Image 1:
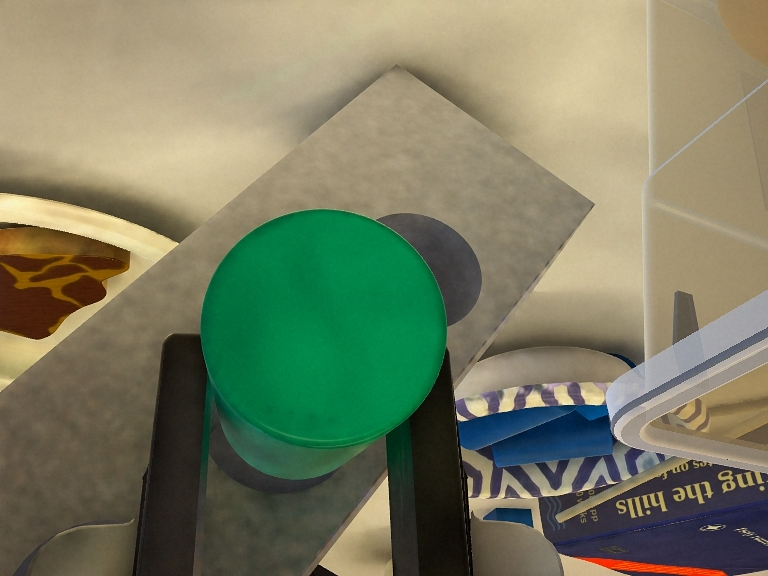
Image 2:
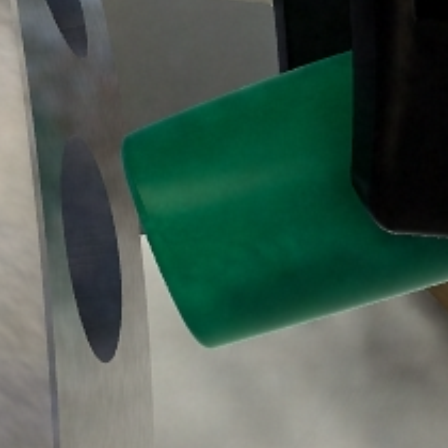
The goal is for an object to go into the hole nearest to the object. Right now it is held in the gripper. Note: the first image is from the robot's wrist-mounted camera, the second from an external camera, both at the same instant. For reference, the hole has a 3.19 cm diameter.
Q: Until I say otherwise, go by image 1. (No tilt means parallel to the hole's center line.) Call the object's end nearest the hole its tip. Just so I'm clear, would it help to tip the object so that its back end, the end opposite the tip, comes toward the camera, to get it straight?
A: No
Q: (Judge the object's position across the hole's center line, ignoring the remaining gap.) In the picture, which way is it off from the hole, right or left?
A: right
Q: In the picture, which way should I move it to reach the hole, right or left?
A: left
